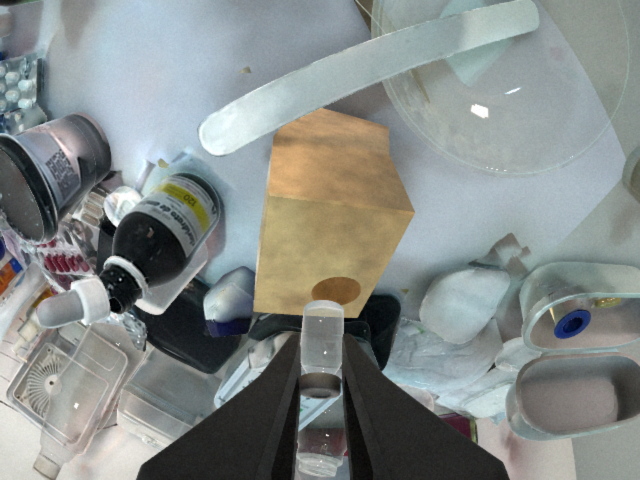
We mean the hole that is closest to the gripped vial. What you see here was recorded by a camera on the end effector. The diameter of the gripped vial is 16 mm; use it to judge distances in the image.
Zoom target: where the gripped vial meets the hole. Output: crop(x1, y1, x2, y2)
crop(250, 230, 460, 440)
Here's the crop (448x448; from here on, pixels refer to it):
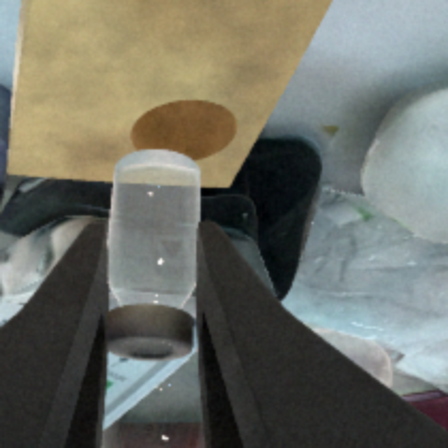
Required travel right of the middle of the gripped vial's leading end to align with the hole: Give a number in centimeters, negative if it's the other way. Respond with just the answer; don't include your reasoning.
0.60
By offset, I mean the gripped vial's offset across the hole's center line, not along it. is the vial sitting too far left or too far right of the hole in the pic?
too far left
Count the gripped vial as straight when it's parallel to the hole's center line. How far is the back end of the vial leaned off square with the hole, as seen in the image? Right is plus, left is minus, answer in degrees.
-6.8°
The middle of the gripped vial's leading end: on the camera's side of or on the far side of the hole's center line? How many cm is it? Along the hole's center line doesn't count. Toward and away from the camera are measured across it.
Camera's side, 0.47 cm
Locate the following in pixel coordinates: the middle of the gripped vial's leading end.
[157, 173]
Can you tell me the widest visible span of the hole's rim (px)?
107 px
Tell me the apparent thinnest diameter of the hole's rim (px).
61 px
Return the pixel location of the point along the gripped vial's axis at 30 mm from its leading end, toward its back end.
[149, 325]
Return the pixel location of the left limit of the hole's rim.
[130, 138]
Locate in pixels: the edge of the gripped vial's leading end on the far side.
[160, 195]
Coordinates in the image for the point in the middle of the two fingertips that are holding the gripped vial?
[152, 249]
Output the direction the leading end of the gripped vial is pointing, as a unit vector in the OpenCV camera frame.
[0.05, -0.71, 0.71]
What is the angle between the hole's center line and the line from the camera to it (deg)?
54.8 degrees
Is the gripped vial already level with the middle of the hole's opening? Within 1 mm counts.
No
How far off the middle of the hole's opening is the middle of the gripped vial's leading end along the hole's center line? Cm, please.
1.19 cm
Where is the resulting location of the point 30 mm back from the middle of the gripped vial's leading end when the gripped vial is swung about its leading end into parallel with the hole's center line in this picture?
[171, 325]
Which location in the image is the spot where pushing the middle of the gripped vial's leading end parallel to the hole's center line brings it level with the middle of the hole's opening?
[152, 122]
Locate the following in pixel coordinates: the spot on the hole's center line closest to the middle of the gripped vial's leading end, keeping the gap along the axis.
[190, 183]
